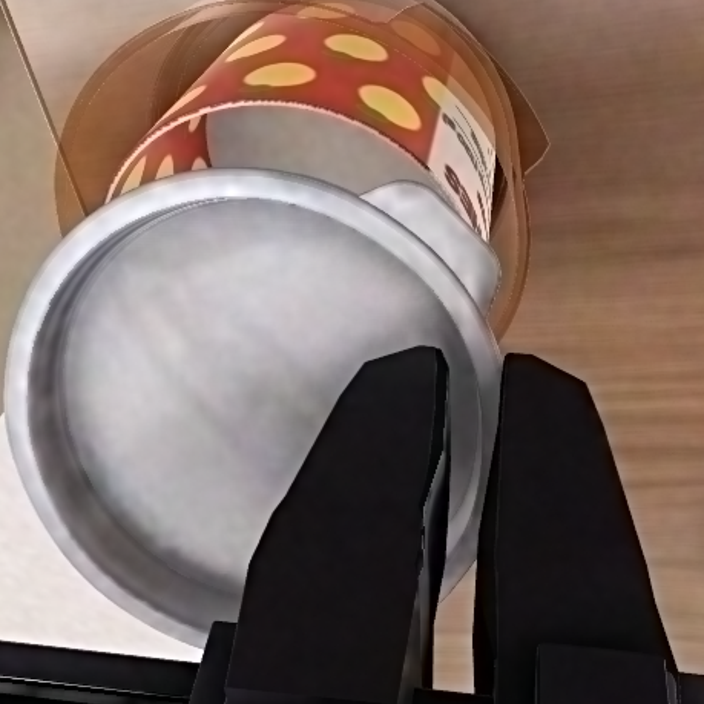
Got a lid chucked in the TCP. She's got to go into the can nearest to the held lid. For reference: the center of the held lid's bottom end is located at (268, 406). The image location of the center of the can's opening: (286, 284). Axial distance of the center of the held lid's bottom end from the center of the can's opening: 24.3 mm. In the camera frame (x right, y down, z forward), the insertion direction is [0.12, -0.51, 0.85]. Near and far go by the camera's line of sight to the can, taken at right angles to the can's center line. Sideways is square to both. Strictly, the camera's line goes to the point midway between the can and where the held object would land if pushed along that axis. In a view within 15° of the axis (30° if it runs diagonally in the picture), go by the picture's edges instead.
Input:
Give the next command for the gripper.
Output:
Swing the lid's back end 7° right and 17° to the far side, pivoting on its leading end. Move the lid 4 mm left and 3 mm to the near side. Then guide it straight in.
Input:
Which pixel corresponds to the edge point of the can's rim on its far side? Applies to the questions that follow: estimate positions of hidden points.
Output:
(234, 415)
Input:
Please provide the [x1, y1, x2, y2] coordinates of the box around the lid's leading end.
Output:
[64, 190, 482, 600]
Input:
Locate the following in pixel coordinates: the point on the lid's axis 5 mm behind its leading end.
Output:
(258, 420)
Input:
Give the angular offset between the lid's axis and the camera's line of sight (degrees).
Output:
27°
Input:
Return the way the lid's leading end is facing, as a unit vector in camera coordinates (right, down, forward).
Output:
[0.12, -0.22, 0.97]
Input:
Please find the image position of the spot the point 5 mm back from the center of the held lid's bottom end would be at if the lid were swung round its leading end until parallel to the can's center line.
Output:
(259, 430)
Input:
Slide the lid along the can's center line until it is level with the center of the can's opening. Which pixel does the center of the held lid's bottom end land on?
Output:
(306, 307)
